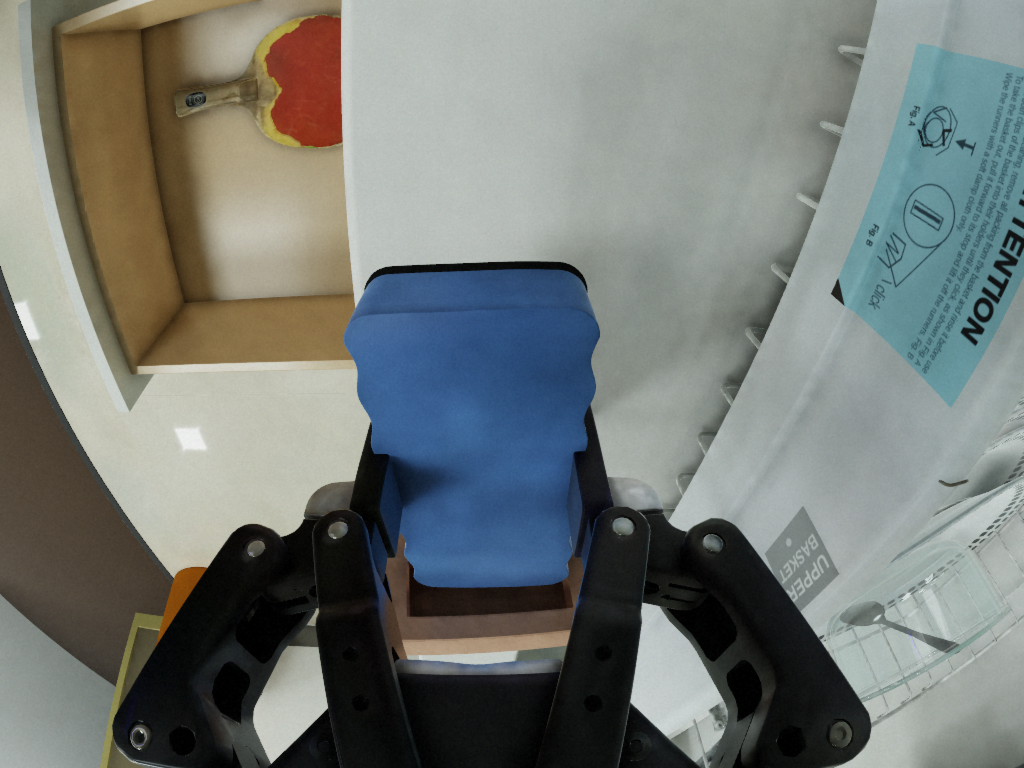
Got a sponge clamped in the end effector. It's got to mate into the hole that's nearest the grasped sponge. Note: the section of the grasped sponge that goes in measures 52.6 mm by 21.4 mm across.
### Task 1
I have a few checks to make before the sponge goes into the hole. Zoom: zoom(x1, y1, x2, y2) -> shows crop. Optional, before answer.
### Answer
zoom(120, 178, 710, 768)
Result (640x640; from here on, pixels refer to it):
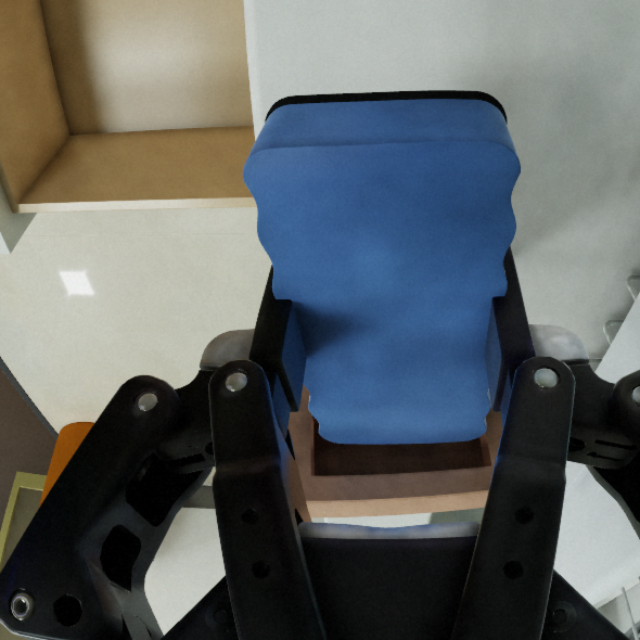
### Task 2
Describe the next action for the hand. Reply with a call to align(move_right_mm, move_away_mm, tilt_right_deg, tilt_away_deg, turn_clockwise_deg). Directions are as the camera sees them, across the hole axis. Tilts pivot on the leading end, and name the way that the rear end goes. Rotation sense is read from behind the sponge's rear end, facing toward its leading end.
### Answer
align(-1.2, -7.0, 4, 0, -5)
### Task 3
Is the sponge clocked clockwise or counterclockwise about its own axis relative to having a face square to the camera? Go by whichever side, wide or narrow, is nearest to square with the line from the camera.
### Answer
Clockwise
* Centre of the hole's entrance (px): (399, 437)
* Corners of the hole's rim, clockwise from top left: (311, 406), (479, 398), (493, 465), (310, 476)
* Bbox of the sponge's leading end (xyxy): [332, 387, 477, 444]
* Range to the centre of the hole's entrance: 17.6 cm
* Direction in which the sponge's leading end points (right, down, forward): [0.01, 0.79, 0.61]
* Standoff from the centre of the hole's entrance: 2 mm
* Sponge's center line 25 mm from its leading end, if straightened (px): (407, 372)
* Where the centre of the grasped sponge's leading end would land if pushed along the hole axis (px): (404, 419)
